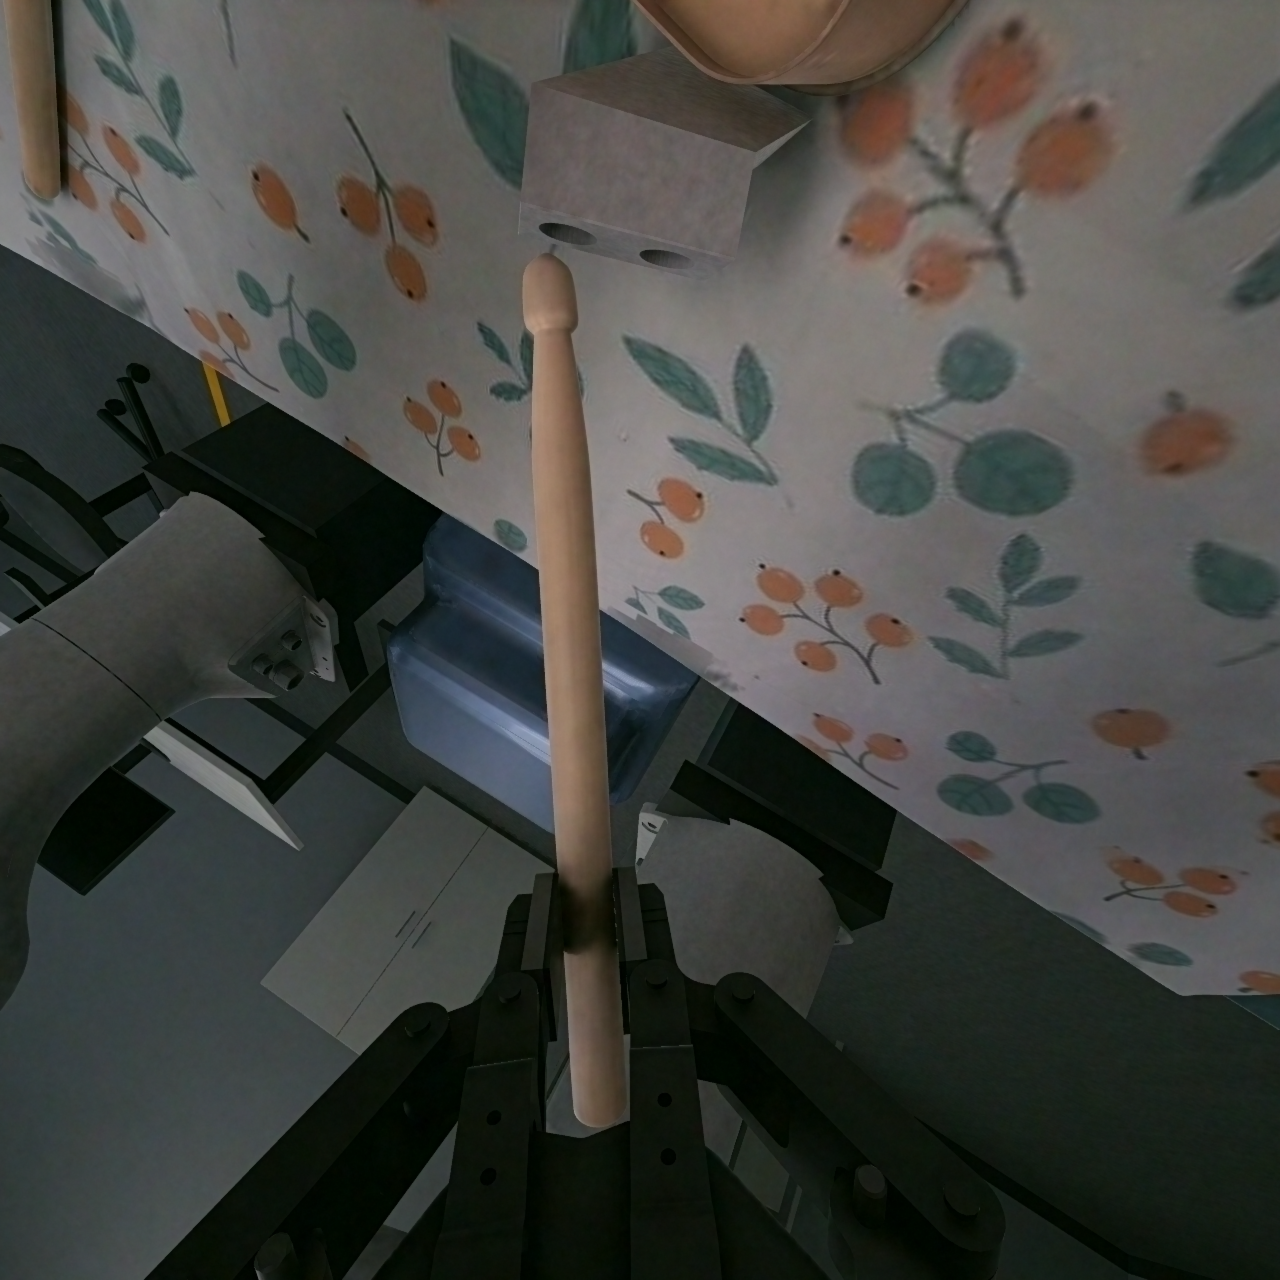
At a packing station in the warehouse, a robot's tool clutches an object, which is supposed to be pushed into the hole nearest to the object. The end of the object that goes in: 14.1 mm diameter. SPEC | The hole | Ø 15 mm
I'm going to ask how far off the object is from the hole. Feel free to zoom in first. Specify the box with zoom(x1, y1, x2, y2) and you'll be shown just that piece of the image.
zoom(470, 150, 760, 440)
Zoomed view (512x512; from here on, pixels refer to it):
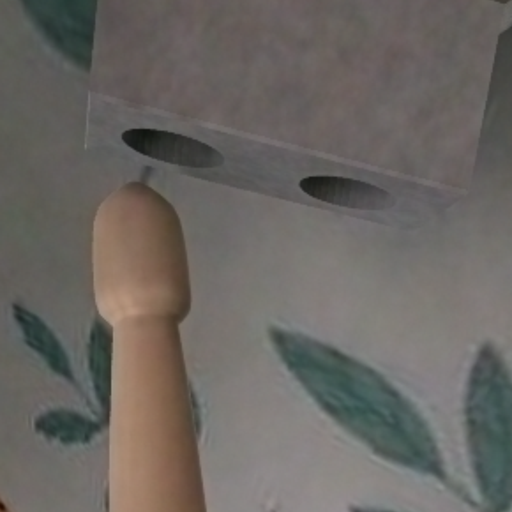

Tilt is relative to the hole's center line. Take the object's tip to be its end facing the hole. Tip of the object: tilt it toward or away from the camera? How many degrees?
Toward, 13°

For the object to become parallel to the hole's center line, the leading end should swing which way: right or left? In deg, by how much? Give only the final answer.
10° right

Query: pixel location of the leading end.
[135, 185]

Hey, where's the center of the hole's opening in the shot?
[173, 149]

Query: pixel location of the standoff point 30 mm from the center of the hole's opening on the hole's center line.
[147, 372]

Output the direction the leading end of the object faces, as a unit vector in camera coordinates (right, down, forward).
[-0.05, -0.99, -0.11]

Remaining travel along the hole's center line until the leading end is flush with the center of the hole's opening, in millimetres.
5.6 mm

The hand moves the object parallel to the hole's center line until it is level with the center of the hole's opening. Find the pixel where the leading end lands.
[139, 141]
